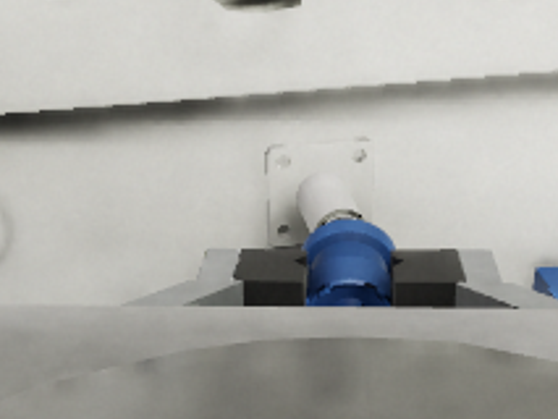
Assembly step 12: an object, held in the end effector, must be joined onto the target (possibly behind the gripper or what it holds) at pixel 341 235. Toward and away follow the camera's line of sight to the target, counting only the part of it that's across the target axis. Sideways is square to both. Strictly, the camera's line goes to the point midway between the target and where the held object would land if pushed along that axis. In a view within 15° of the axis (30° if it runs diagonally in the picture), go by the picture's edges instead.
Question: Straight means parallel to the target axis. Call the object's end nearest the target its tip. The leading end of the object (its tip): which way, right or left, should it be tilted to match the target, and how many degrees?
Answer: Left, 15.1°

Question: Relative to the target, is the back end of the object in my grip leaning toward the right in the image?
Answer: No

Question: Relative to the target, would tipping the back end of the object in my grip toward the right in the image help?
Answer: Yes

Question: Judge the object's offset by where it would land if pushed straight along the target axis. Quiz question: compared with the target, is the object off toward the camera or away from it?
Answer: Away from it
